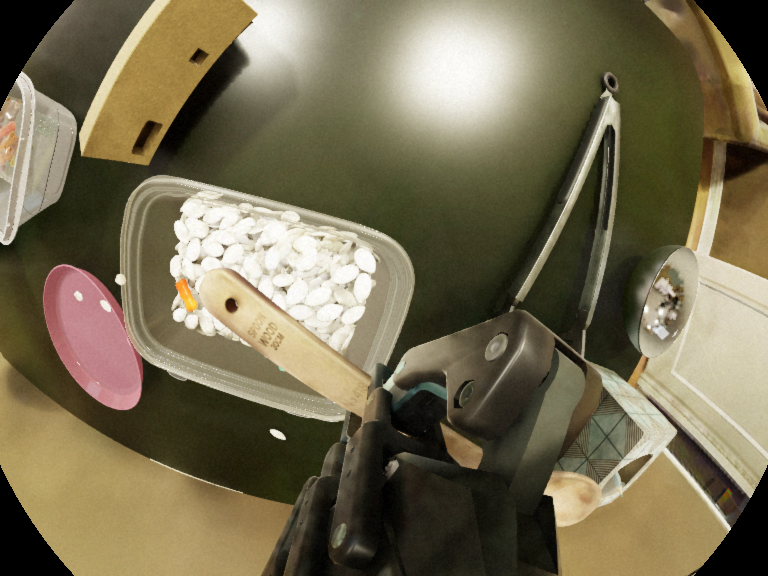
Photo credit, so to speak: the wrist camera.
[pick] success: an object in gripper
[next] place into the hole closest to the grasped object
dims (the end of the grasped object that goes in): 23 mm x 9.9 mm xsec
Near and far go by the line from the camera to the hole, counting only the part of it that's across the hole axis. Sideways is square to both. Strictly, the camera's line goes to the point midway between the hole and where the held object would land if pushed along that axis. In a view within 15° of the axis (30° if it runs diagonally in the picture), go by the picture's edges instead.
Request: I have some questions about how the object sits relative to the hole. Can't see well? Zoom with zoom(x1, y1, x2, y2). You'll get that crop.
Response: zoom(80, 50, 530, 500)
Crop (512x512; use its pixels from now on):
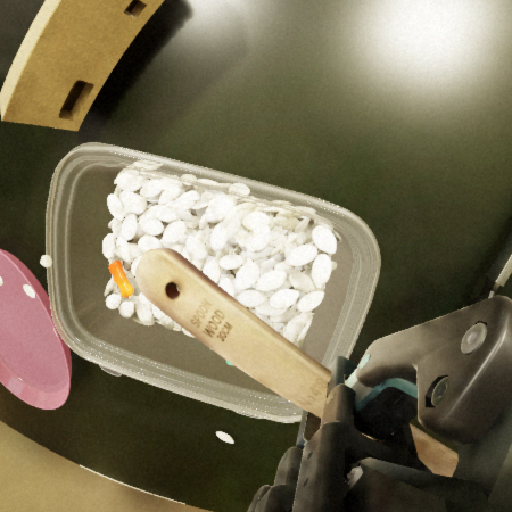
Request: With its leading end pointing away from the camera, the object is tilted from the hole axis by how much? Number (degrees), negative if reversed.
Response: 0
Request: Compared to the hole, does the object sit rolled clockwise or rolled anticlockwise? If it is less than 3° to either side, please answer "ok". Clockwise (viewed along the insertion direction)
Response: clockwise
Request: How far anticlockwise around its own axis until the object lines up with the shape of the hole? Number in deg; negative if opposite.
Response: 9
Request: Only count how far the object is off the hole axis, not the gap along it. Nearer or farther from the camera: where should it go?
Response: farther
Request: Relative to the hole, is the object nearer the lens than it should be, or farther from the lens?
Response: Nearer
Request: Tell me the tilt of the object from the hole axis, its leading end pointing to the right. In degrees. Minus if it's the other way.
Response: -15
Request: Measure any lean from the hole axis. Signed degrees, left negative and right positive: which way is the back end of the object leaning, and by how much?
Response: +15°
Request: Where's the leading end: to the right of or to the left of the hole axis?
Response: left
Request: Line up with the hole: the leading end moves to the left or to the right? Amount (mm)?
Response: right, 6.4 mm
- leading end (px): (143, 259)
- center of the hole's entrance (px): (75, 100)
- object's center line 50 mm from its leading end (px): (233, 333)
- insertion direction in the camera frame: [-0.65, -0.75, 0.06]
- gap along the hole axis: 125.3 mm
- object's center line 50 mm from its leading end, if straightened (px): (211, 356)
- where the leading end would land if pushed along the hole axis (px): (65, 104)
